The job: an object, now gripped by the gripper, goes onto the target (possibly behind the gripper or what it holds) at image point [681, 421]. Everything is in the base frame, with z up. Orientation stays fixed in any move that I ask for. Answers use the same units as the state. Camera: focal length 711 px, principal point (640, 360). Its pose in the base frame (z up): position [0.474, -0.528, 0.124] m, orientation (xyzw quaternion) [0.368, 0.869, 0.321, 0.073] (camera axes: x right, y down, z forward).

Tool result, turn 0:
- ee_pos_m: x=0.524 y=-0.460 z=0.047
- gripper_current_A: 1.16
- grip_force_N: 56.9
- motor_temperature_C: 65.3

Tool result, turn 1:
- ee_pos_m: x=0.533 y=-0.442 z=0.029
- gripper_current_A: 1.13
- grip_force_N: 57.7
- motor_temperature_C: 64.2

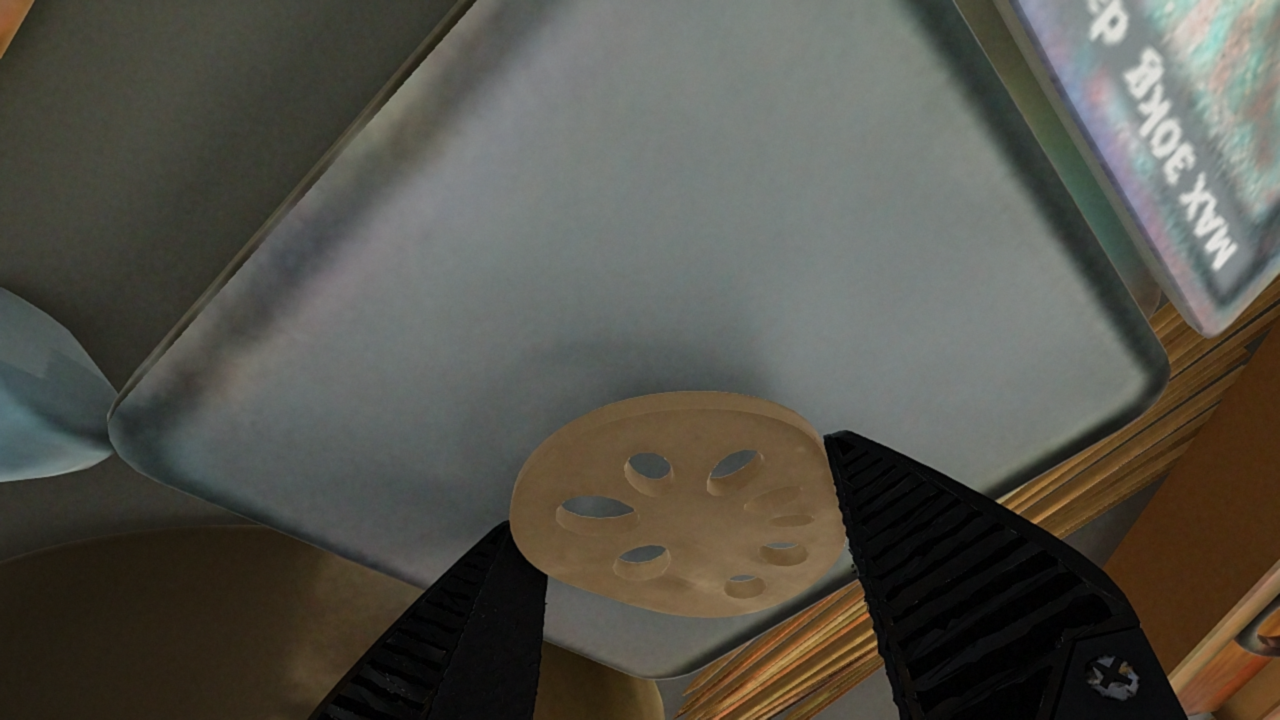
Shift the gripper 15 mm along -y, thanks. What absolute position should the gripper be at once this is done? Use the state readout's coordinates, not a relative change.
x=0.533 y=-0.457 z=0.029
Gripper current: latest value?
1.13 A
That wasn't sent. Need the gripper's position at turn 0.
x=0.524 y=-0.460 z=0.047
